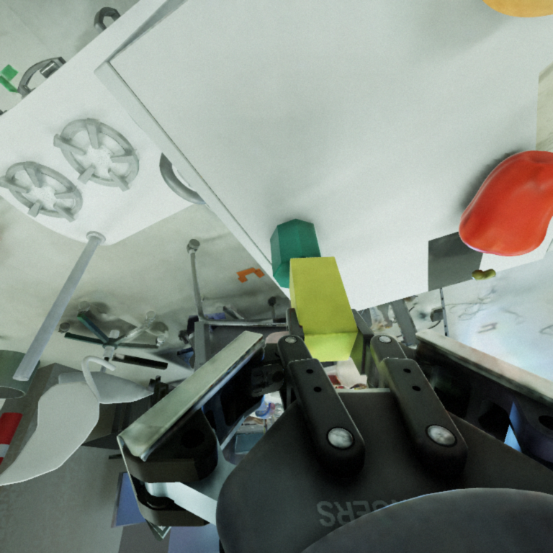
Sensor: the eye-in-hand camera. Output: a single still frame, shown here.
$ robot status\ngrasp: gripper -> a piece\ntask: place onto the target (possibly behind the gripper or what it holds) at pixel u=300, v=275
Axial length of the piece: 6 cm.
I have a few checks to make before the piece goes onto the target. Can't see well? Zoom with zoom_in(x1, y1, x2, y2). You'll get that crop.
zoom_in(210, 210, 400, 400)
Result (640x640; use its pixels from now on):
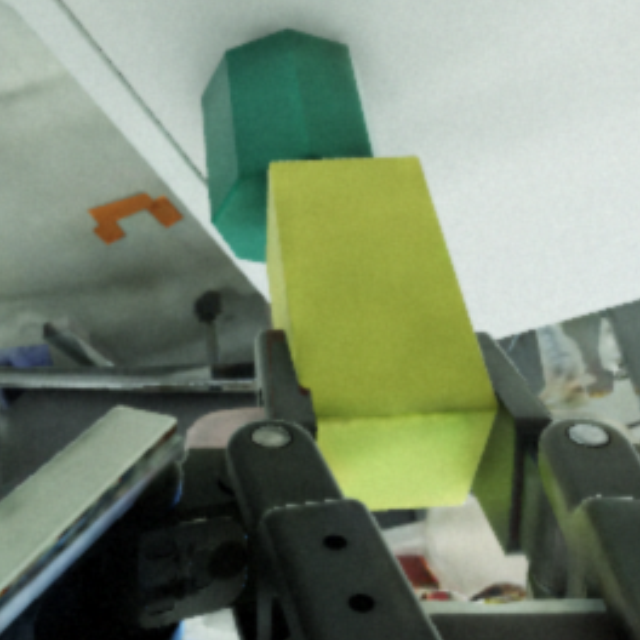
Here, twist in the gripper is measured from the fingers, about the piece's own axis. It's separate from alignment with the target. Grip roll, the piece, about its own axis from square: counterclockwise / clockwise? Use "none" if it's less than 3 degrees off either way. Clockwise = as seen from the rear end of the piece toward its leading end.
none
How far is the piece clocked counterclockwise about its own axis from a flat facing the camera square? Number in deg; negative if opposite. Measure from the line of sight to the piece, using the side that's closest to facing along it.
-13
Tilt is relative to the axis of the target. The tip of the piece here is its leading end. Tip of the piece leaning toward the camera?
No
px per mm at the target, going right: 4.6
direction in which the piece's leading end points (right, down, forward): [-0.05, -0.70, 0.71]
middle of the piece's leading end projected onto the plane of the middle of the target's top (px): (335, 196)
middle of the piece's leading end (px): (338, 211)
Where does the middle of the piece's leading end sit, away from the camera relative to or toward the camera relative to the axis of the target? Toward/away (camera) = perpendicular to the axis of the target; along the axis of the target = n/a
toward
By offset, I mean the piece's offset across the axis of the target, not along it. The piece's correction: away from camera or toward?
Away from the camera.
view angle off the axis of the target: 53 degrees
